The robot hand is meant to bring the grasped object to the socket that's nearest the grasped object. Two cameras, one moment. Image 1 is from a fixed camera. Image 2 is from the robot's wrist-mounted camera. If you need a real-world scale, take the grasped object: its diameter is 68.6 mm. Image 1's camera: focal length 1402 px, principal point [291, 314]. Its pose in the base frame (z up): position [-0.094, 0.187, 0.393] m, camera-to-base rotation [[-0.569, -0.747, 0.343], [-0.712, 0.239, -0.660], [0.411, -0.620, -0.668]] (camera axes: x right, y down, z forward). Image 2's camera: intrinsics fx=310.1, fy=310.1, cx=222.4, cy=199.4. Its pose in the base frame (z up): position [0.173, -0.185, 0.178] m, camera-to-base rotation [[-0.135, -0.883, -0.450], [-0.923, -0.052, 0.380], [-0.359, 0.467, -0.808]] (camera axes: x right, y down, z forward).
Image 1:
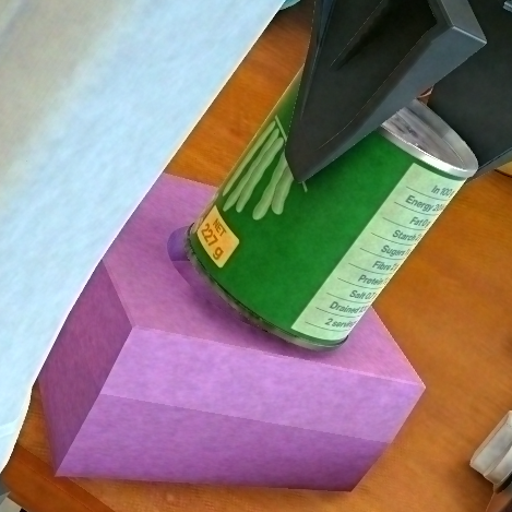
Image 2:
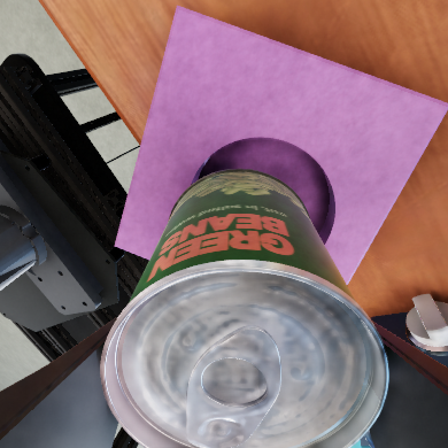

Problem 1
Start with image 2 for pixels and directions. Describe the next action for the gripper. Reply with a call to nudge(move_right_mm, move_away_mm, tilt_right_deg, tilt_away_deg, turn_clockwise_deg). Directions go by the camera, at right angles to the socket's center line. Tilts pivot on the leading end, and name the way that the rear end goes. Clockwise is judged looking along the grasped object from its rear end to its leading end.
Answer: nudge(6.8, -12.9, -7, -2, 0)
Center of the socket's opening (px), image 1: [256, 280]
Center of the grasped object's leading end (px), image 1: [265, 287]
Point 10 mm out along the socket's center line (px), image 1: [268, 258]
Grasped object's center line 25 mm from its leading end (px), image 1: [304, 232]
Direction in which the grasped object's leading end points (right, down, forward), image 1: [-0.56, 0.75, 0.36]
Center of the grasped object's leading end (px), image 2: [238, 237]
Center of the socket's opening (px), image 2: [258, 211]
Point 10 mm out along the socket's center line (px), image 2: [257, 218]
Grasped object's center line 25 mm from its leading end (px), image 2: [239, 266]
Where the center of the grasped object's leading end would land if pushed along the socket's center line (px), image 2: [239, 233]
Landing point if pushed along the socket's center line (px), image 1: [258, 300]

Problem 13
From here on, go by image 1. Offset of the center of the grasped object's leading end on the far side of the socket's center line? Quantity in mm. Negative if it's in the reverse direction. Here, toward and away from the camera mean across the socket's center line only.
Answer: -14.0

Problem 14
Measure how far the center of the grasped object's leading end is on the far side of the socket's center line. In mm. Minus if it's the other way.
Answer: -14.0
